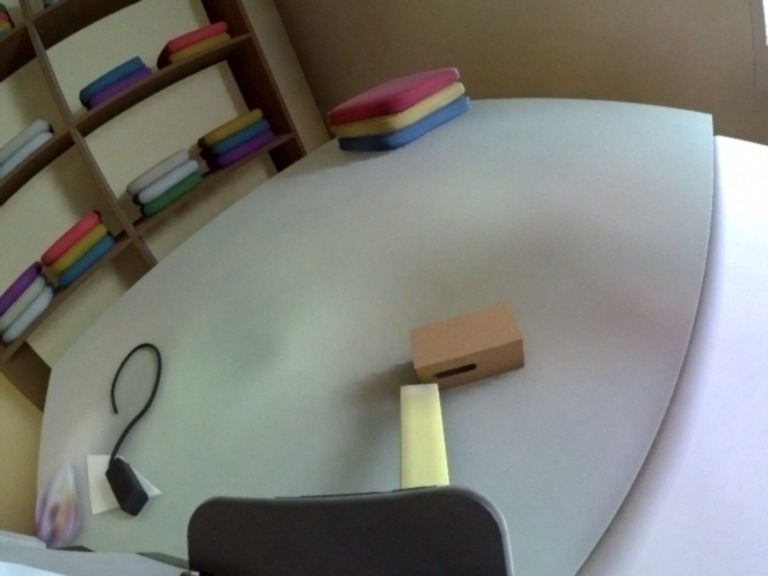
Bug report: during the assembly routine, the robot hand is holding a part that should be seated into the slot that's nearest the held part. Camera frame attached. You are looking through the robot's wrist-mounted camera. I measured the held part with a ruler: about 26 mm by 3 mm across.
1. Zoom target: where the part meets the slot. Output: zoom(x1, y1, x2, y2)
zoom(310, 300, 510, 500)
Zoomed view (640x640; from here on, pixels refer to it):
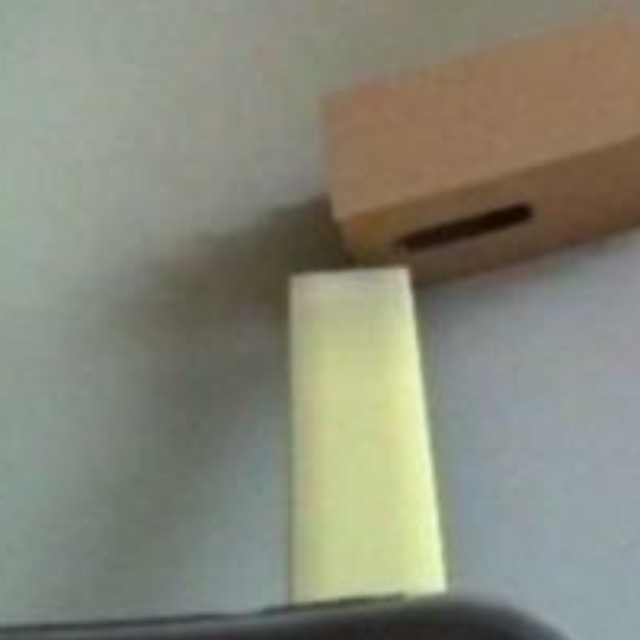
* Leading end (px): [347, 276]
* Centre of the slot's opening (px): [464, 229]
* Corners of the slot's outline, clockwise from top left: [393, 237], [529, 201], [533, 220], [400, 255]
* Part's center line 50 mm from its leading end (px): [358, 454]
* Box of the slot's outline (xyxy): [393, 201, 533, 255]
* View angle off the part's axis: 42 degrees
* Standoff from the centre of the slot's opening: 4 mm
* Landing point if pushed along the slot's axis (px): [346, 262]
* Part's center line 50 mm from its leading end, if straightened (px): [372, 481]
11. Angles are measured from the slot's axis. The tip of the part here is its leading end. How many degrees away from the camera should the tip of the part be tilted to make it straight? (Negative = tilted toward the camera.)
-12°
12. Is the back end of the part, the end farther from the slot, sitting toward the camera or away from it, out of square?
Toward the camera
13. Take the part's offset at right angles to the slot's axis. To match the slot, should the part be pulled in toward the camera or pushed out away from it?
Pulled in
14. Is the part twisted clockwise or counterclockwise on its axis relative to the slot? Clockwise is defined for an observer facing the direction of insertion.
Clockwise
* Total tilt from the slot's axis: 12 degrees
